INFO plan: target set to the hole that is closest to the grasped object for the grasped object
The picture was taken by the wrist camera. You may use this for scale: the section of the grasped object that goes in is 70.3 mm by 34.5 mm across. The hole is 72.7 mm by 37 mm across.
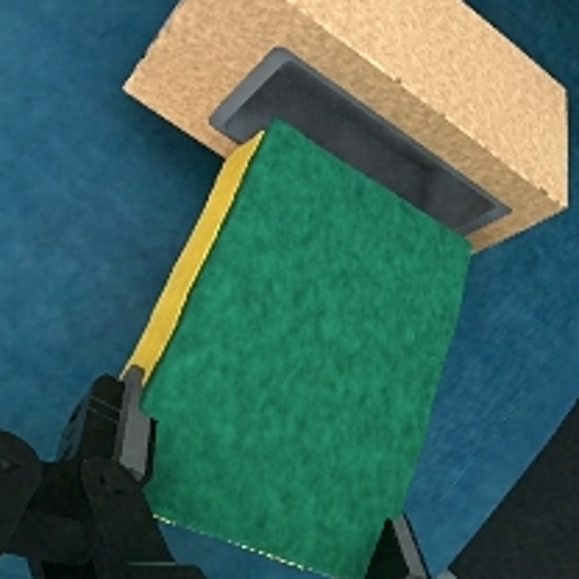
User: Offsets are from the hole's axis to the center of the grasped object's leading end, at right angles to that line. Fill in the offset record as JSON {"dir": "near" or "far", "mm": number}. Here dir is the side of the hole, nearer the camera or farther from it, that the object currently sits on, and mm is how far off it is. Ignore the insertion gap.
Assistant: {"dir": "far", "mm": 11.6}

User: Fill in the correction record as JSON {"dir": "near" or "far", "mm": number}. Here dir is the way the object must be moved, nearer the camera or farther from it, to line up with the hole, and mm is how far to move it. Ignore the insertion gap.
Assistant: {"dir": "near", "mm": 11.6}

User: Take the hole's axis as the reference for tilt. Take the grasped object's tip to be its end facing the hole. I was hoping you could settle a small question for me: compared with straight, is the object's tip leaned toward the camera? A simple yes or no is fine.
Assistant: Yes

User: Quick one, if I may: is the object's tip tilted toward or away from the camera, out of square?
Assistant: Toward

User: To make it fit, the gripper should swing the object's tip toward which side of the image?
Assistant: Left

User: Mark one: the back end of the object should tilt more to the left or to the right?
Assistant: right

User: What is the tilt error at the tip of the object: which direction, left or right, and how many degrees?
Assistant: Right, 2.9°
